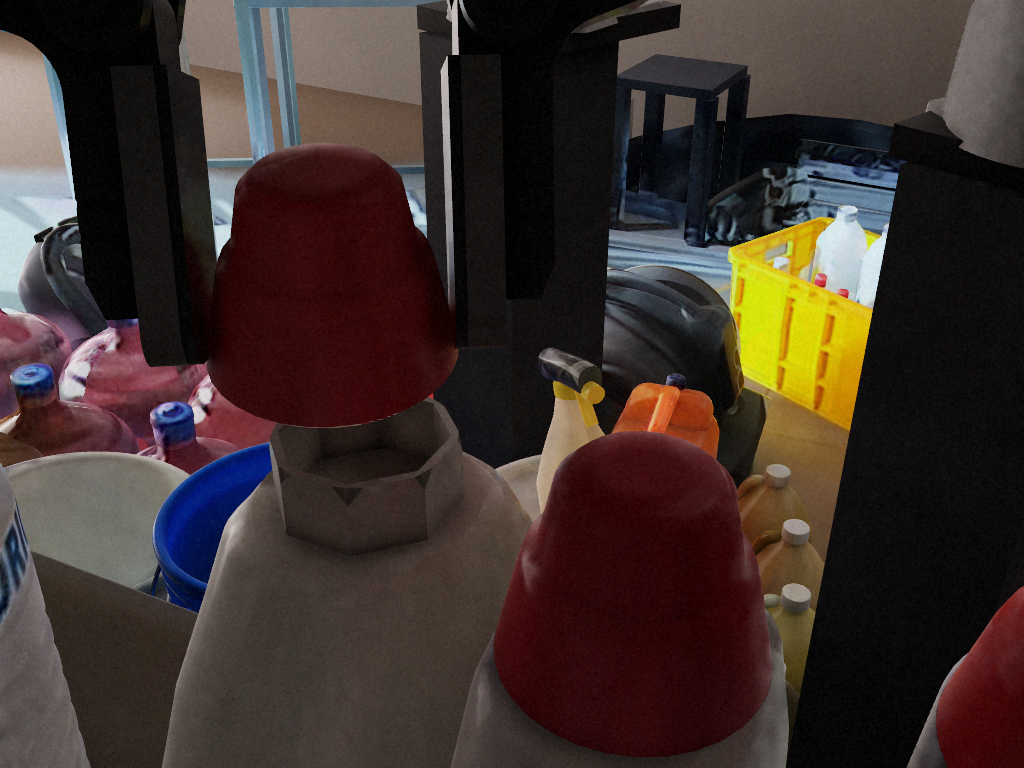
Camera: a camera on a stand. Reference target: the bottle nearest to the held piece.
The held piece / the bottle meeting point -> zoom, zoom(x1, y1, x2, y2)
zoom(70, 0, 630, 560)
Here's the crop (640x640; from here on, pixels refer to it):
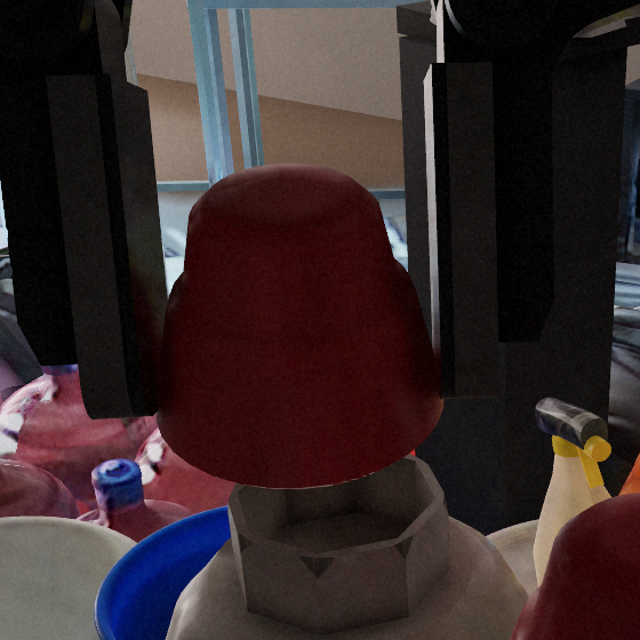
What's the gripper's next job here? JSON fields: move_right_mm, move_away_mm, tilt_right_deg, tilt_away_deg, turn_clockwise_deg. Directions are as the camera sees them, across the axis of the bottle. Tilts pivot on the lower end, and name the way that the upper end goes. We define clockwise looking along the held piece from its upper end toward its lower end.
{"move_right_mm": 3.3, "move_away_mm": -0.5, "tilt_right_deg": 0, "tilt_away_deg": 7, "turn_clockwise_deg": 0}
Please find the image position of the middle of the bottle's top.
[336, 495]
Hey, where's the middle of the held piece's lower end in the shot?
[302, 404]
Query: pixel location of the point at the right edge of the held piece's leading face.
[443, 393]
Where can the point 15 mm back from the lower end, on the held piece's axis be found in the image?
[293, 299]
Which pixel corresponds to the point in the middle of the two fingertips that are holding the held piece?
[298, 343]
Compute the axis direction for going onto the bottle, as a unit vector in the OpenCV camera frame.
[0.00, 0.86, 0.50]
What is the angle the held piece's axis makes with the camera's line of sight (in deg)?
55
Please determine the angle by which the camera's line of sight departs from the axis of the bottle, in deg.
58
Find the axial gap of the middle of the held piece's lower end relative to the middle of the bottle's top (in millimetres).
13.4
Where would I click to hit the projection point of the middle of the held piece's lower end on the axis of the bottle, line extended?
[329, 404]
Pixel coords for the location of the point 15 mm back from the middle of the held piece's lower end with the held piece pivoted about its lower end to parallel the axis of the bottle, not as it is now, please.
[292, 292]
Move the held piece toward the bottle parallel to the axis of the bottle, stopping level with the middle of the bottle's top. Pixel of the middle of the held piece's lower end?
[310, 495]
